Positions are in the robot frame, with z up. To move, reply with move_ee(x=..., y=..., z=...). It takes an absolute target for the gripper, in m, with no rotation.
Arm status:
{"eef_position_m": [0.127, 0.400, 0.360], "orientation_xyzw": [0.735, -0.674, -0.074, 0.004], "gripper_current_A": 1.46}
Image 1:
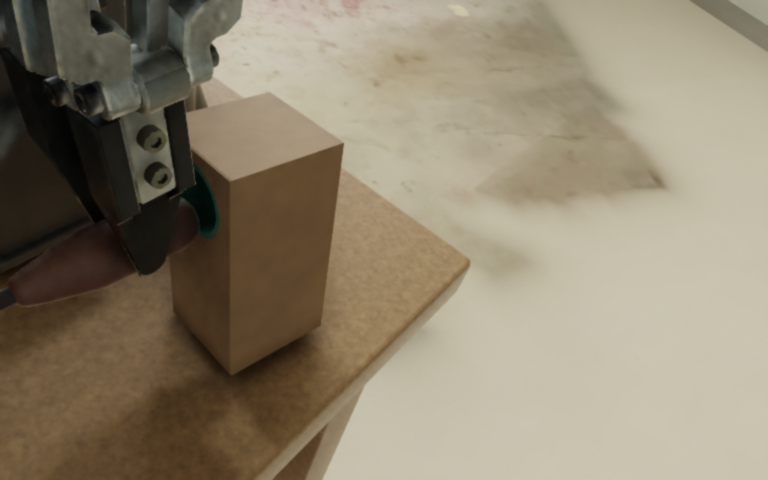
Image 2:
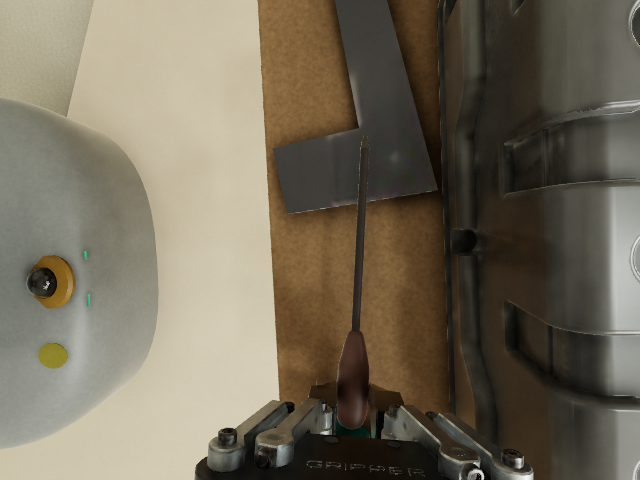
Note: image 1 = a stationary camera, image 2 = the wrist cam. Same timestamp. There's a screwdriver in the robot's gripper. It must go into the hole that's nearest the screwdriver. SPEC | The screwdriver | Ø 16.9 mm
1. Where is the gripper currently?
[0.127, 0.400, 0.360]
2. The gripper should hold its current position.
move_ee(x=0.127, y=0.400, z=0.360)
